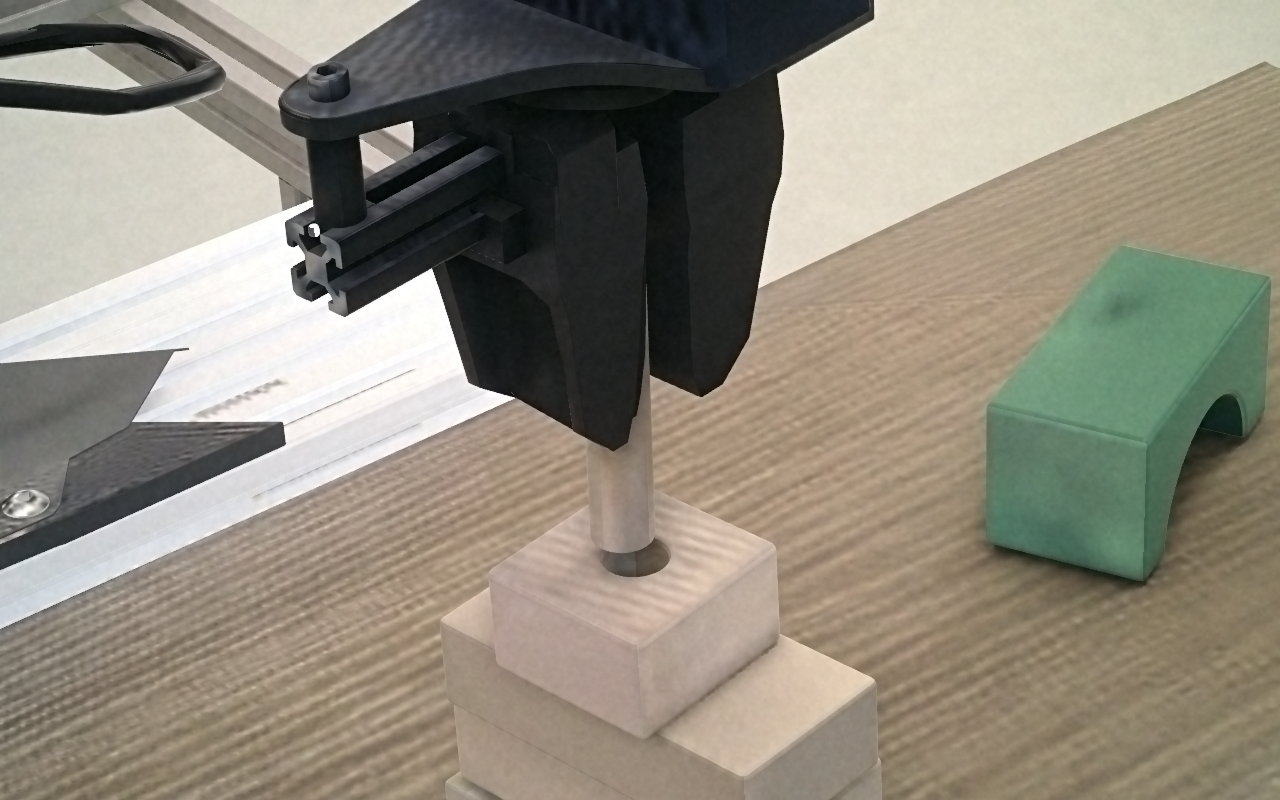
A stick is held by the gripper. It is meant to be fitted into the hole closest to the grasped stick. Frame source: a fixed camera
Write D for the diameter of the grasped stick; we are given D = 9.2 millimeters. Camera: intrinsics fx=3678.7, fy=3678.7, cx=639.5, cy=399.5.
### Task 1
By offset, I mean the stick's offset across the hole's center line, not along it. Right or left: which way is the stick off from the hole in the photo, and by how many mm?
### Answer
Left, 1.6 mm

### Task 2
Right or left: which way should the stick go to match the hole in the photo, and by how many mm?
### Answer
Right, 1.6 mm
